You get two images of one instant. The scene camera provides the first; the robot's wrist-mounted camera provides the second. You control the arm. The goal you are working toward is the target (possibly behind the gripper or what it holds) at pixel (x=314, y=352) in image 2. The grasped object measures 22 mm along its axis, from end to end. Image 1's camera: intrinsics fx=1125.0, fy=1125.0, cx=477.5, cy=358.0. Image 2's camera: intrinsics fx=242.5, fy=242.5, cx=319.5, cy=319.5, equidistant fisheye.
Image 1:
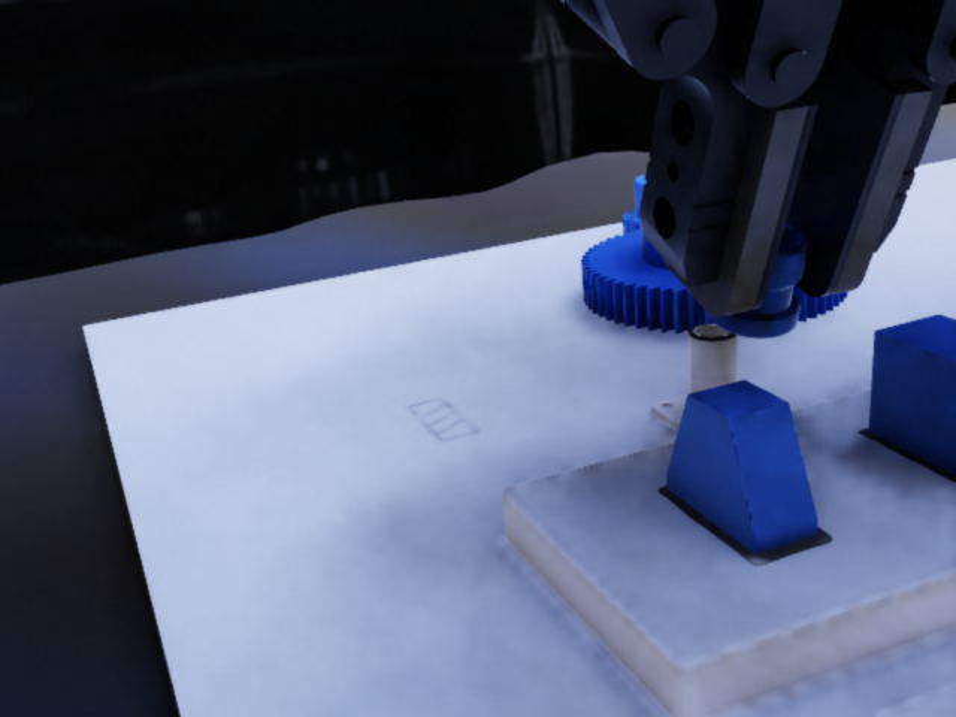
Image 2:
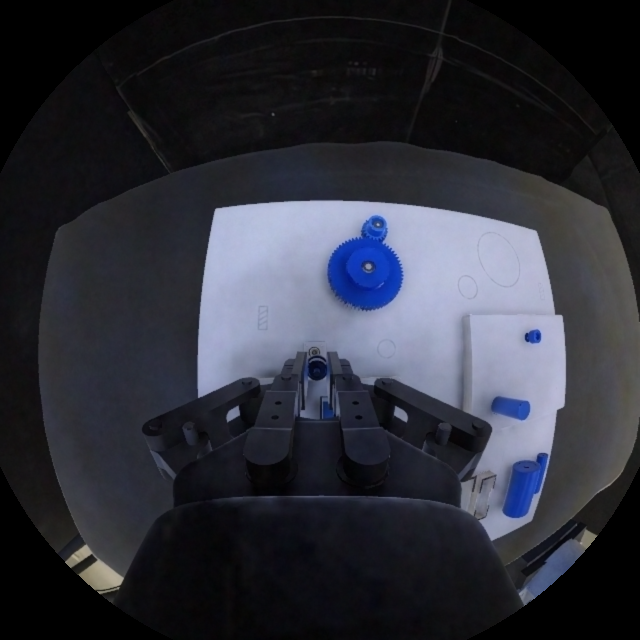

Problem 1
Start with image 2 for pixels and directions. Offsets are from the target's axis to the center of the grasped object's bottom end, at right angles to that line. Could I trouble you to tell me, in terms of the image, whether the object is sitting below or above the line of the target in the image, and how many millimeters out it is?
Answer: Below, 8.5 mm

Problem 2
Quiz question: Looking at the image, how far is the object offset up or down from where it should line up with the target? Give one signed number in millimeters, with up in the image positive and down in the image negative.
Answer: -8.5 mm

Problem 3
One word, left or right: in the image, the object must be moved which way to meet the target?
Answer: left

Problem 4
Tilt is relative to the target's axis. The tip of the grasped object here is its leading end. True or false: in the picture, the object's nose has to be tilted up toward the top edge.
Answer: False
